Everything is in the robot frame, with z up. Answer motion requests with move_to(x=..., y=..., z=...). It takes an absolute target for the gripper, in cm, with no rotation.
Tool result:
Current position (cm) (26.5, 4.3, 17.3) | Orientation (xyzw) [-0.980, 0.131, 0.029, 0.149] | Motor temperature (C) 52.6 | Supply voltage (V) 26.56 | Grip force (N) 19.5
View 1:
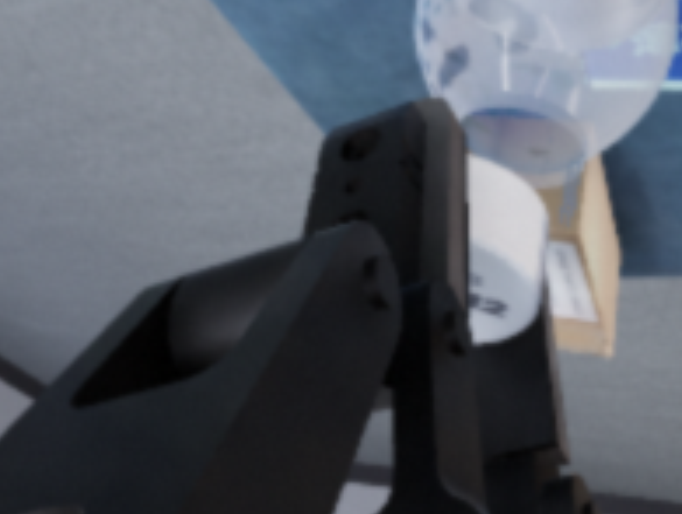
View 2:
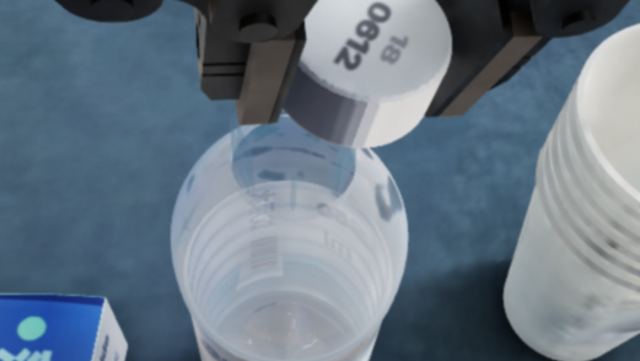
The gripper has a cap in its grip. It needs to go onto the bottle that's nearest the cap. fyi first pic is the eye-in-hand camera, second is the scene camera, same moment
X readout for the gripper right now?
26.5
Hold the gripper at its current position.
move_to(x=26.5, y=4.3, z=17.3)
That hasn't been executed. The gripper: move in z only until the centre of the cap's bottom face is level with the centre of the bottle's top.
move_to(x=26.5, y=4.3, z=16.6)
